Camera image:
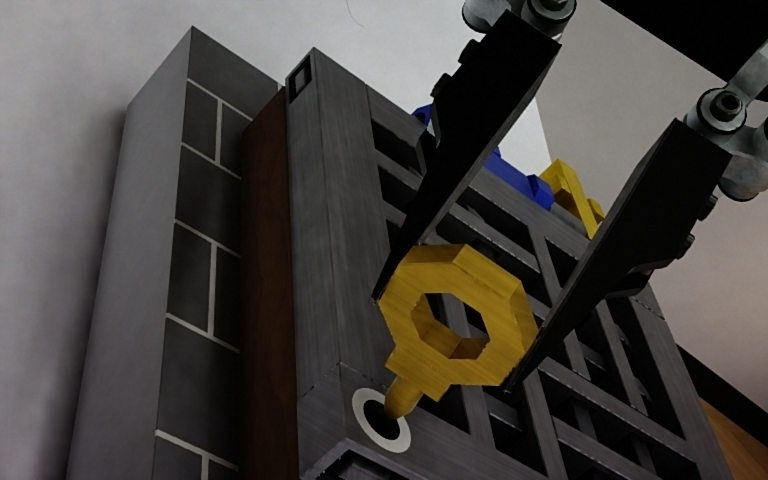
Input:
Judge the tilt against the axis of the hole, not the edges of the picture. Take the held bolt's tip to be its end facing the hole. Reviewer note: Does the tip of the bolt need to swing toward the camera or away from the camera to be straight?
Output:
The tip needs to swing 23° toward the camera.
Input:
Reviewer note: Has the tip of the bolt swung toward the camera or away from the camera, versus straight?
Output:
The tip has swung 23° away from the camera.
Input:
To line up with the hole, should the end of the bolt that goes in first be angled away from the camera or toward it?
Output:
toward
